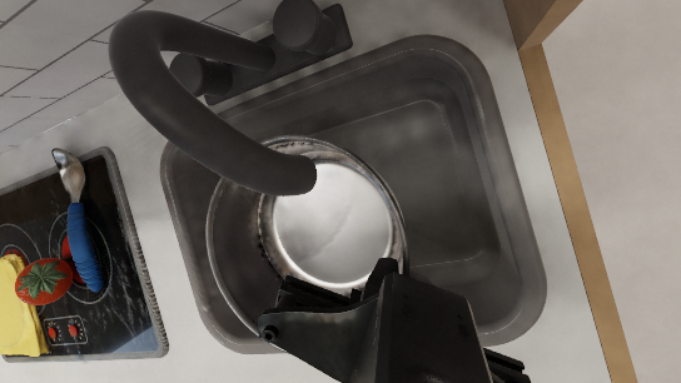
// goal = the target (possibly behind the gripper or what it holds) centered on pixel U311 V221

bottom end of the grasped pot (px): [329, 224]
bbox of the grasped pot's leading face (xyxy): [271, 158, 395, 289]
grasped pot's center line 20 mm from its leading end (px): [316, 234]
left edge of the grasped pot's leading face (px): [271, 217]
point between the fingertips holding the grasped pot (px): [398, 276]
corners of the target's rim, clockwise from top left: [157, 147], [456, 34], [540, 330], [214, 346]
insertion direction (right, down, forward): [0.38, -0.11, 0.92]
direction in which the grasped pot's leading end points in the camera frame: [0.37, -0.10, 0.92]
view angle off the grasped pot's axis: 28 deg
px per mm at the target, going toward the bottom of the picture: 1.5
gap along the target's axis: 0.3 mm
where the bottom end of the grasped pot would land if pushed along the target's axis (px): [329, 224]
